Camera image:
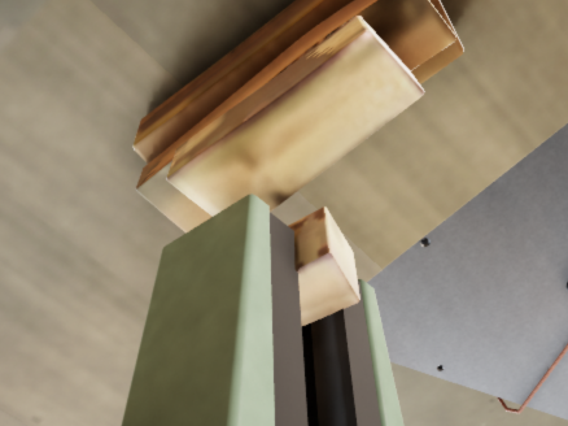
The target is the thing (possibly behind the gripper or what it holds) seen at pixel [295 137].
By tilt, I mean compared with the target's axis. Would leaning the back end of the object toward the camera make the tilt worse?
No
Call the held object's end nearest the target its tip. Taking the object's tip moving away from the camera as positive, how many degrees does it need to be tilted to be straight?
17°
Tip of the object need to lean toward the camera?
No
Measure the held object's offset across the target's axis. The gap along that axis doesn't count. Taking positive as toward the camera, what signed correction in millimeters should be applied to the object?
+21.4 mm
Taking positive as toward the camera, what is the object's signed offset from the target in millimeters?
-21.4 mm
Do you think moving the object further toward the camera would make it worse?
No
